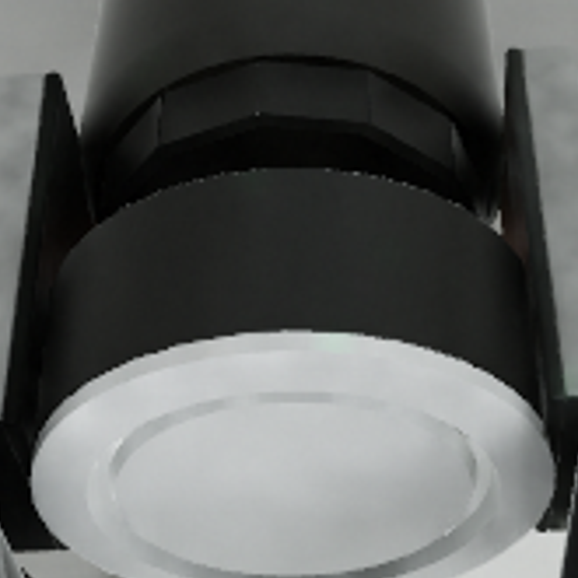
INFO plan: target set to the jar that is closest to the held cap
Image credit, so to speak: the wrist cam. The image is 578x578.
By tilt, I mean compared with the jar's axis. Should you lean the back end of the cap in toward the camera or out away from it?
toward
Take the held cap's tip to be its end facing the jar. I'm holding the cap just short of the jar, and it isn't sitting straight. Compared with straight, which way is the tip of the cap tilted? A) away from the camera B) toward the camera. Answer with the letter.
B
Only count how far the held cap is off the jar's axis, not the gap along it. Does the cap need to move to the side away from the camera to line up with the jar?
Yes
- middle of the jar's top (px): (291,262)
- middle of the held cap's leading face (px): (292,323)
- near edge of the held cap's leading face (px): (294,165)
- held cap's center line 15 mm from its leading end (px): (293,479)
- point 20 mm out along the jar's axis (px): (289,441)
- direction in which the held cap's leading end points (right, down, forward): [-0.02, -0.79, 0.62]
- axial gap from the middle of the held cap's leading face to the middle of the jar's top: 8.9 mm
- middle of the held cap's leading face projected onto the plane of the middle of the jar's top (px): (293,248)
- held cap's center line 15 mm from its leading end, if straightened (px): (290,467)
